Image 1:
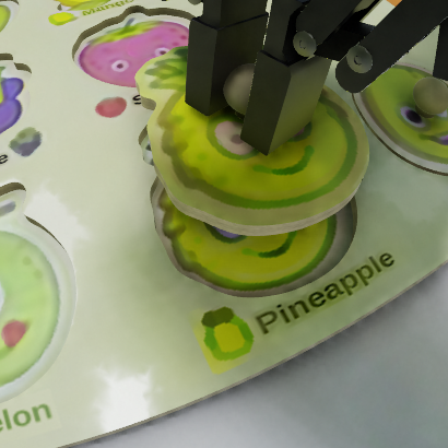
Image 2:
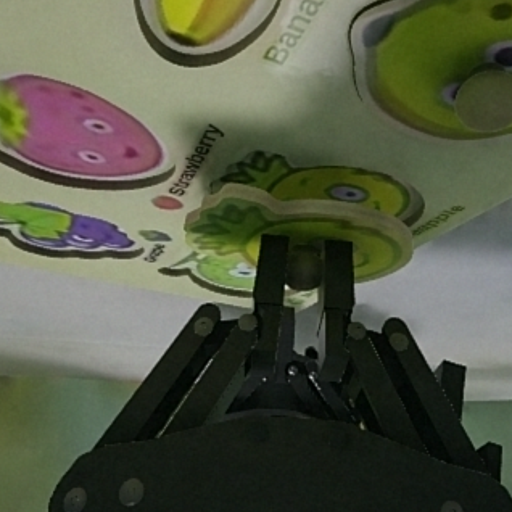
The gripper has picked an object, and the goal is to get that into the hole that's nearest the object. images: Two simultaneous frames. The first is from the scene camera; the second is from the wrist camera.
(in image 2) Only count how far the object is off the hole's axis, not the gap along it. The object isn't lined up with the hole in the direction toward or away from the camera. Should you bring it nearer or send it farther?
Farther
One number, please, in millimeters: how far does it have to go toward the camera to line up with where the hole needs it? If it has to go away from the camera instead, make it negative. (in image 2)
-6 mm
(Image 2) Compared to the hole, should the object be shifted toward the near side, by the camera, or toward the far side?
Toward the far side, 6 mm.
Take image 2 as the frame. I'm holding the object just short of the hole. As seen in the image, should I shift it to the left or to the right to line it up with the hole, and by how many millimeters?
To the right, 5 mm
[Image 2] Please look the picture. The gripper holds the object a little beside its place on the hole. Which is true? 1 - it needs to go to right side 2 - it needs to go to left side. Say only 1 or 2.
1
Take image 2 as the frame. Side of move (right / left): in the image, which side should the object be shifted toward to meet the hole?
Right
